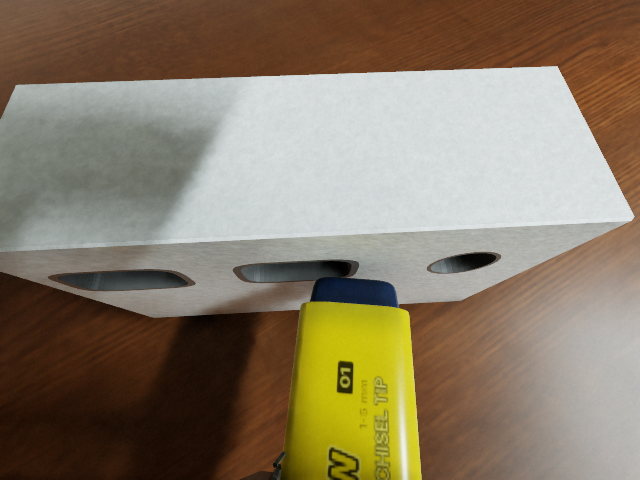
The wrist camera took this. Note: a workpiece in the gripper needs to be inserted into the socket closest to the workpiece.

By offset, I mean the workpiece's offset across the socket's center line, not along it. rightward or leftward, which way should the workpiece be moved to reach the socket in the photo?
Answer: leftward
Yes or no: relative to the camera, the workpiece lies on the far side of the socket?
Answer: Yes
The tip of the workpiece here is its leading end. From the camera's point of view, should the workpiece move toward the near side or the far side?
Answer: Toward the near side.
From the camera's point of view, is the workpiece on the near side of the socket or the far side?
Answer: The far side.
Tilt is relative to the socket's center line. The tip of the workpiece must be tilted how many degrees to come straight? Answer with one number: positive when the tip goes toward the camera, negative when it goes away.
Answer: +9°
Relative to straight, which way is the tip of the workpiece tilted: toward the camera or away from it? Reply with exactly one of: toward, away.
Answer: away
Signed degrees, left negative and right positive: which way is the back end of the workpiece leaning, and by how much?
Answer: -8°
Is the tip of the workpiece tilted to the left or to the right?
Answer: The tip is tilted to the right.
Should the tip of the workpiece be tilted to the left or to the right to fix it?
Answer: The tip should be tilted to the left.
